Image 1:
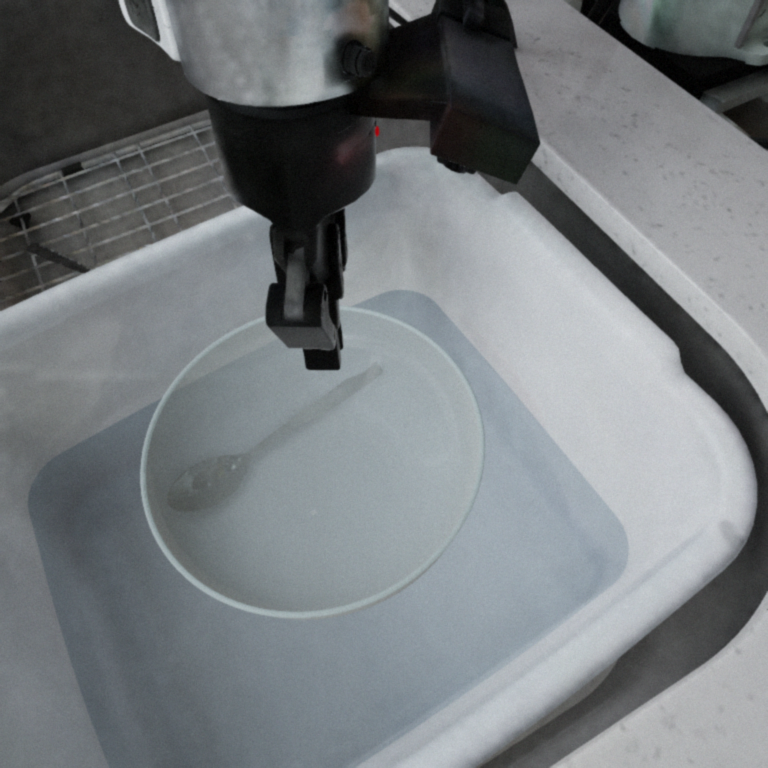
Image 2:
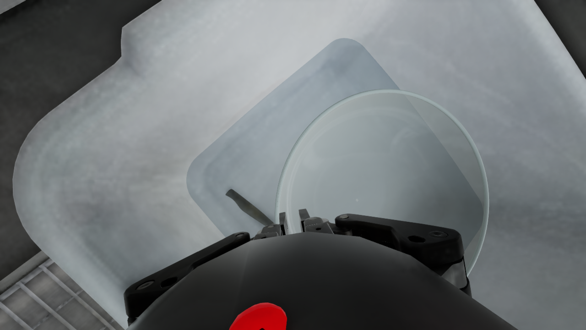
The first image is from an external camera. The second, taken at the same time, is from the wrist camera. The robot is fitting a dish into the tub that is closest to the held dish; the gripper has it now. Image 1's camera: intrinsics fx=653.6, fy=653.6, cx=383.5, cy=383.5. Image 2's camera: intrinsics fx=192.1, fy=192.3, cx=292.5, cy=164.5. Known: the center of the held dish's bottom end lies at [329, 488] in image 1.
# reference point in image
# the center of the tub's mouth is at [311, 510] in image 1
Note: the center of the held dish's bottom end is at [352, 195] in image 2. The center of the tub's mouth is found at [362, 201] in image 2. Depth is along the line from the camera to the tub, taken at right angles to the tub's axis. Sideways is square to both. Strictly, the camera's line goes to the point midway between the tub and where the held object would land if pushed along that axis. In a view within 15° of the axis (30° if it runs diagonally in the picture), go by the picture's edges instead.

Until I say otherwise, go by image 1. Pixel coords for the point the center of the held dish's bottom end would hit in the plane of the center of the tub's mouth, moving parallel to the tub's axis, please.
[329, 490]
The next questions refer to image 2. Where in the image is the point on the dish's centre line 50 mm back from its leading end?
[381, 204]
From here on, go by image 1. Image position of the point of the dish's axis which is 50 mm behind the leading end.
[316, 453]
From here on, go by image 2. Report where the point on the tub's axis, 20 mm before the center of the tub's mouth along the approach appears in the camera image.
[373, 204]
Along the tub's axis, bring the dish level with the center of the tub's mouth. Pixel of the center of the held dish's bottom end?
[350, 194]
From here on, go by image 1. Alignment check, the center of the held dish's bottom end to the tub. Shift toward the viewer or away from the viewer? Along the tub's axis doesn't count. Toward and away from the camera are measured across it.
toward
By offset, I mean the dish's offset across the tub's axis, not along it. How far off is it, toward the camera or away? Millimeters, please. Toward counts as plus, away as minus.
-8 mm
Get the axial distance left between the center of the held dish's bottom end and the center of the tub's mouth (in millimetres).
3 mm
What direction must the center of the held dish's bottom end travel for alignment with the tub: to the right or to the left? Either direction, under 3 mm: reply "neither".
left
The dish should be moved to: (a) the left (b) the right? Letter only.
a
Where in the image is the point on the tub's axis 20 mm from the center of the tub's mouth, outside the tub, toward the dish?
[306, 497]
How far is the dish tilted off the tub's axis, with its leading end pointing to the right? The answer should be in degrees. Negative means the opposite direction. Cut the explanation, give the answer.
1.2
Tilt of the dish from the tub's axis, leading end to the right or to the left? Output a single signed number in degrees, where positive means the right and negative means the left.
1.2
